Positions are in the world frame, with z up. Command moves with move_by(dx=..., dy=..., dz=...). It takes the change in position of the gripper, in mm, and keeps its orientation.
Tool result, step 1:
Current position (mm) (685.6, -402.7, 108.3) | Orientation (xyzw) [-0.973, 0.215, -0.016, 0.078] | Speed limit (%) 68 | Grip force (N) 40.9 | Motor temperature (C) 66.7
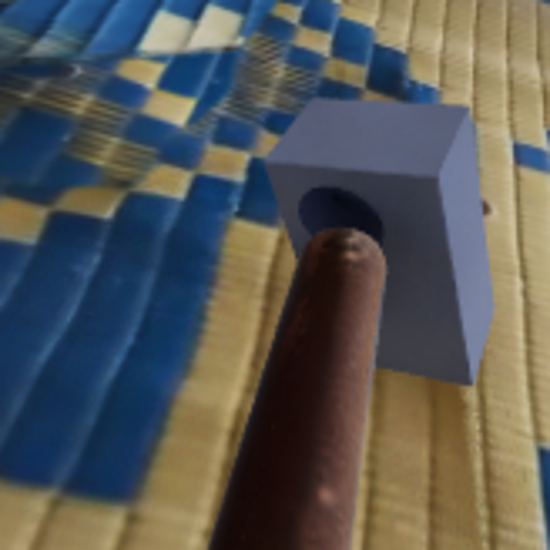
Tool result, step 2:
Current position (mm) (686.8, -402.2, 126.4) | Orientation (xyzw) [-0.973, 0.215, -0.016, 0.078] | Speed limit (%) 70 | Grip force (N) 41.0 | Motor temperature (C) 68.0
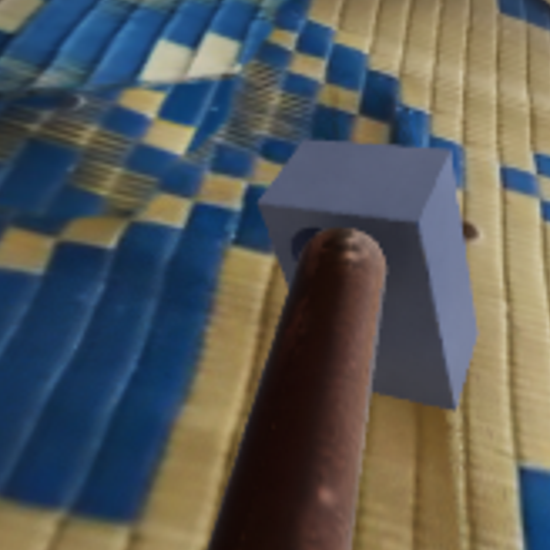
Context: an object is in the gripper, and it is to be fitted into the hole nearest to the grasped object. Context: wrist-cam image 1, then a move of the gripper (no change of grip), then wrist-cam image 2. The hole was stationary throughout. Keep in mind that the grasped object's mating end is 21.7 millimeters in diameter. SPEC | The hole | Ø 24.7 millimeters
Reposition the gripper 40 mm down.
move_by(dx=0.0, dy=0.0, dz=-40.0)
